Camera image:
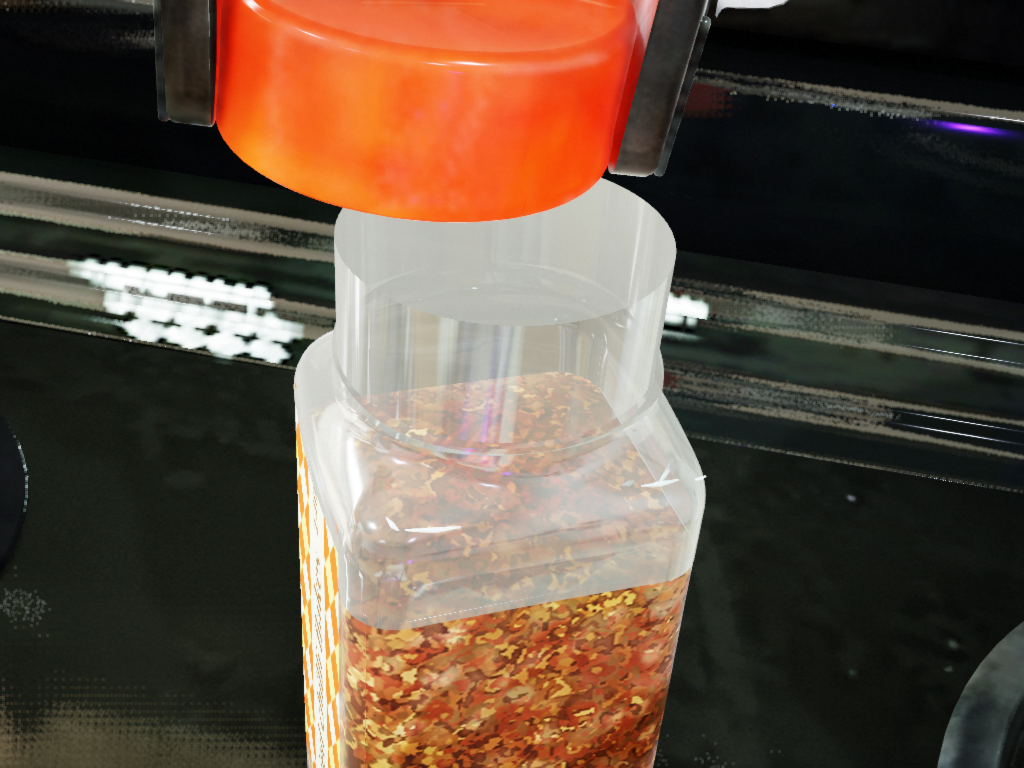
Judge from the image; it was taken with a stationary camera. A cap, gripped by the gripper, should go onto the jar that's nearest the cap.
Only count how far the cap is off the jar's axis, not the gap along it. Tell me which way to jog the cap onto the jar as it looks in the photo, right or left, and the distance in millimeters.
Right, 13.8 millimeters
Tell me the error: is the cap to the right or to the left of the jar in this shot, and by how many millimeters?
To the left, 13.8 millimeters
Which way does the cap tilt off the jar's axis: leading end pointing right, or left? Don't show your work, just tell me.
left
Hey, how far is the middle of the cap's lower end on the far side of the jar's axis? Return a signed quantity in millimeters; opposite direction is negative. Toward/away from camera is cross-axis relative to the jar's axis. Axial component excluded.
2.6
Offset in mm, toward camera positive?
-2.6 mm
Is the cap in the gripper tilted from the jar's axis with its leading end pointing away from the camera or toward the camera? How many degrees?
away, 1°
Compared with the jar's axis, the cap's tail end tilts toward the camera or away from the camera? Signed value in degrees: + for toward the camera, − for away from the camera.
1
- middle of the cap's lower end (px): (416, 127)
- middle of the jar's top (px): (506, 231)
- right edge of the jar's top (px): (676, 241)
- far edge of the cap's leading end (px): (425, 52)
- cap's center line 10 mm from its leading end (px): (423, 60)
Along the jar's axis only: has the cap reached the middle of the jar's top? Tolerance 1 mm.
no
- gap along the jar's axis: 14.5 mm
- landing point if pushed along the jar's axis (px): (413, 218)
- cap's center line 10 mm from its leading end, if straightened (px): (418, 59)
